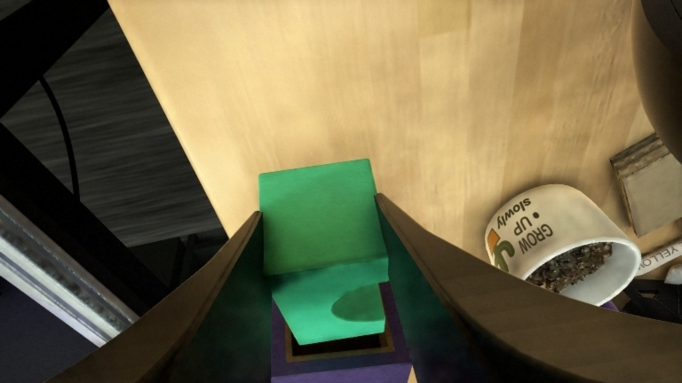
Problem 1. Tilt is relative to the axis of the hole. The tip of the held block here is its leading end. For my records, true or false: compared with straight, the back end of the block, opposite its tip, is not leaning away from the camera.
True
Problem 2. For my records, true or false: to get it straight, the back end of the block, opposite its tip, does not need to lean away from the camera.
False
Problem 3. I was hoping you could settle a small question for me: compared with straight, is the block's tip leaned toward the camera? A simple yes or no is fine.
No
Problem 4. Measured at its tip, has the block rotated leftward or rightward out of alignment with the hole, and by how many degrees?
Rightward, 4.6°
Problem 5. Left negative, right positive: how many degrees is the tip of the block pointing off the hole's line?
4.6°
